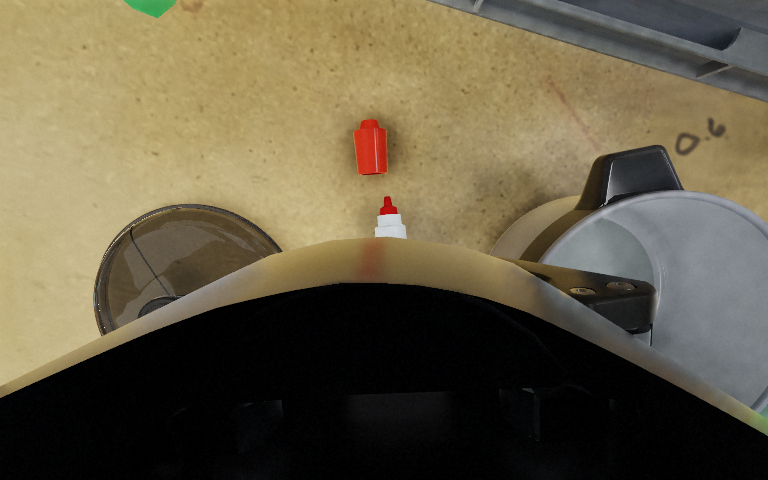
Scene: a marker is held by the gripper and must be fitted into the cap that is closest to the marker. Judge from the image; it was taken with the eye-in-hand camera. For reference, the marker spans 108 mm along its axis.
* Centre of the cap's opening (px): (372, 173)
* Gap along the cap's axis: 12.8 mm
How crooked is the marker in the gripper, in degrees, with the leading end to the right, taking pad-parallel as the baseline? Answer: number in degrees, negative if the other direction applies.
-1
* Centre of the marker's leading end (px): (387, 196)
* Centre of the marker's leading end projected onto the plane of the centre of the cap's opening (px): (385, 172)
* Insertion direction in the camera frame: [-0.07, -0.99, -0.15]
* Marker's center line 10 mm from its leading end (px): (388, 215)
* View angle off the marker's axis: 82°
